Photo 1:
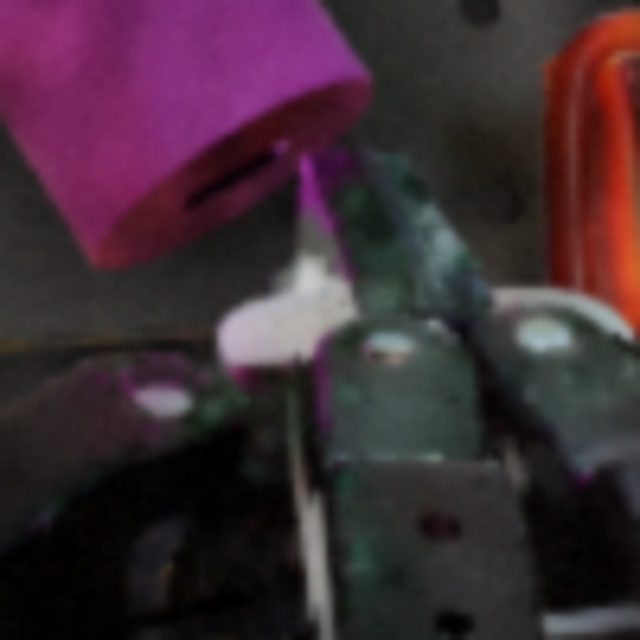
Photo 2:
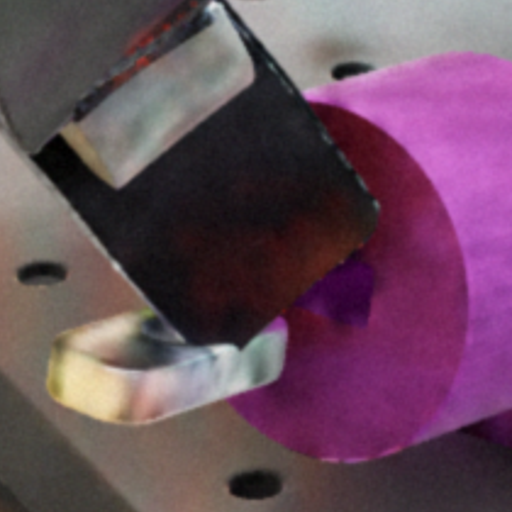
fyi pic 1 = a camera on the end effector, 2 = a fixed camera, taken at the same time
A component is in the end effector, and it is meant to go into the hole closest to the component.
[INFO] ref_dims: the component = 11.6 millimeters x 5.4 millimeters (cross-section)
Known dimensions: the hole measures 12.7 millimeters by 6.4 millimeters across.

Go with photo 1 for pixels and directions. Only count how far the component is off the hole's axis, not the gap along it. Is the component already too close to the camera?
No
